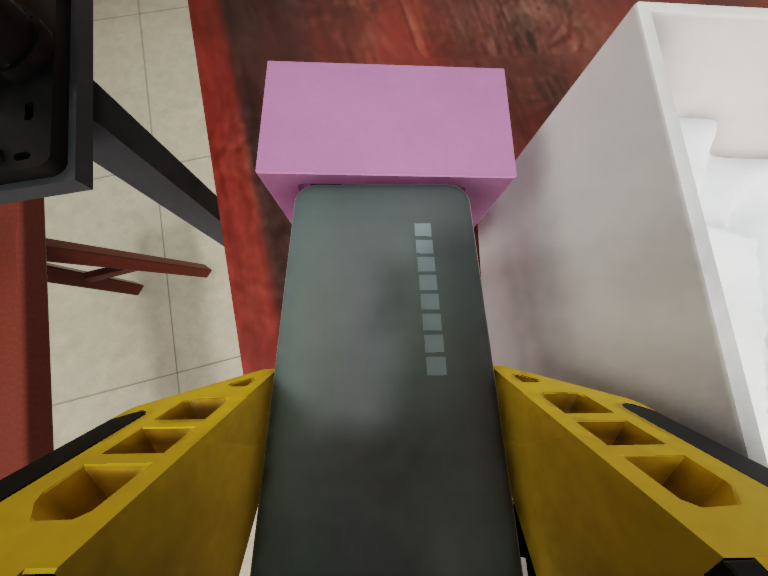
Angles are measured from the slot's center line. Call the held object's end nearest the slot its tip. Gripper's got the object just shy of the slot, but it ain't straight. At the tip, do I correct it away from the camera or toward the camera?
Toward
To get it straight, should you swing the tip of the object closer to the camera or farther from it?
closer
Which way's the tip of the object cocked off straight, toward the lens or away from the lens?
Away
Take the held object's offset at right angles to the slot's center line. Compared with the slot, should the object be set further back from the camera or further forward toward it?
Further back
